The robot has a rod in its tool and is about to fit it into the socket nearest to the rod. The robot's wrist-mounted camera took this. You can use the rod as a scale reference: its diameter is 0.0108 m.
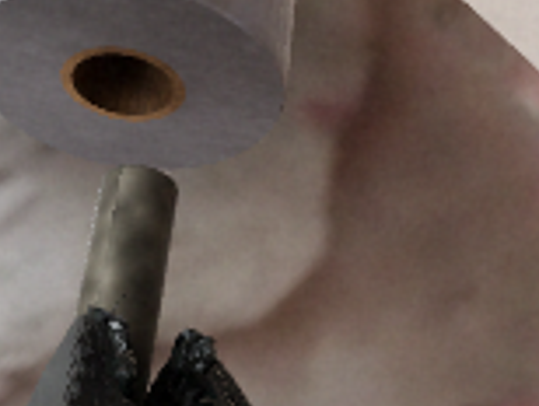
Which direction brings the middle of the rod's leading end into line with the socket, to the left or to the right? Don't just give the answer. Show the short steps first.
Leading end at [140, 183], socket at [122, 85]
Gap along the axis ≈ 14.4 mm
Pushed straight in, it lands at [156, 100]
Its miss has a component of 35.4 px to the right
Scale that way ≈ 6.82 px/mm
Offset = 35.4 / 6.82 = 5.2 mm
=> Left
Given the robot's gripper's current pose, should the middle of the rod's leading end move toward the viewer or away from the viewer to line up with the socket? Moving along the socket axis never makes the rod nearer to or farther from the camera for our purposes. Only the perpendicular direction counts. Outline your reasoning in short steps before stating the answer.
Leading end at [140, 183], socket at [122, 85]
Gap along the axis ≈ 14.4 mm
Pushed straight in, it lands at [156, 100]
Its miss has a component of 8.6 px away from the viewer
Scale that way ≈ 3.84 px/mm
Offset = 8.6 / 3.84 = 2.2 mm
=> Toward
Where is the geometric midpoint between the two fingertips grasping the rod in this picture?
[126, 354]
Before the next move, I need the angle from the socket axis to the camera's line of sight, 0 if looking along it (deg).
55
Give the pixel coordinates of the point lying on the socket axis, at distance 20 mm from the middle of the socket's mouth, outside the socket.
[98, 203]
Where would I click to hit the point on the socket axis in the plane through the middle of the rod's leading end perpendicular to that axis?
[105, 168]
